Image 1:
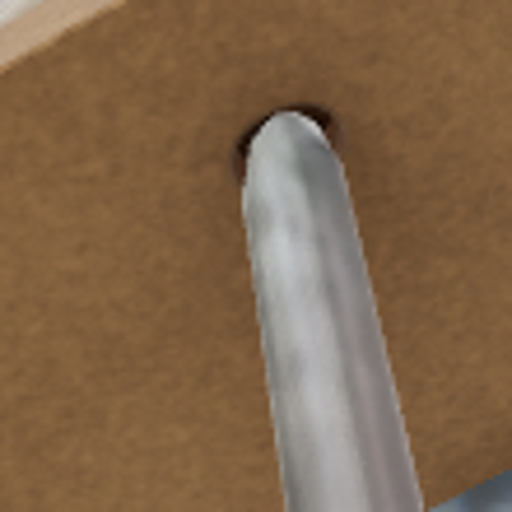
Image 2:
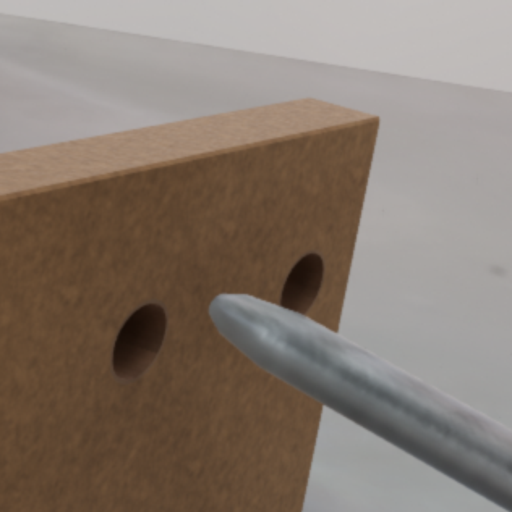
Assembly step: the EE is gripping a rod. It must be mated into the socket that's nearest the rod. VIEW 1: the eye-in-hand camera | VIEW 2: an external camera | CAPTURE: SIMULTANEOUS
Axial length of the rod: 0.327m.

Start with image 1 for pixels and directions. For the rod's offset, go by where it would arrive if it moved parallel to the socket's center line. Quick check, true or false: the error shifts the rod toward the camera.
True

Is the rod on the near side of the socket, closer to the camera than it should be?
Yes

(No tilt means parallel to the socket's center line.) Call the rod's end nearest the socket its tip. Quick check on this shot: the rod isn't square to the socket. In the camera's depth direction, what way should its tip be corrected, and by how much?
Away from the camera, 10°

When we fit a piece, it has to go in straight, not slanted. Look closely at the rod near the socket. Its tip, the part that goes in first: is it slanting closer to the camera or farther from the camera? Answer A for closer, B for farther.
A

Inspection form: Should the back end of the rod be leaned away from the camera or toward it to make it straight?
The back end should be leaned 10° toward the camera.
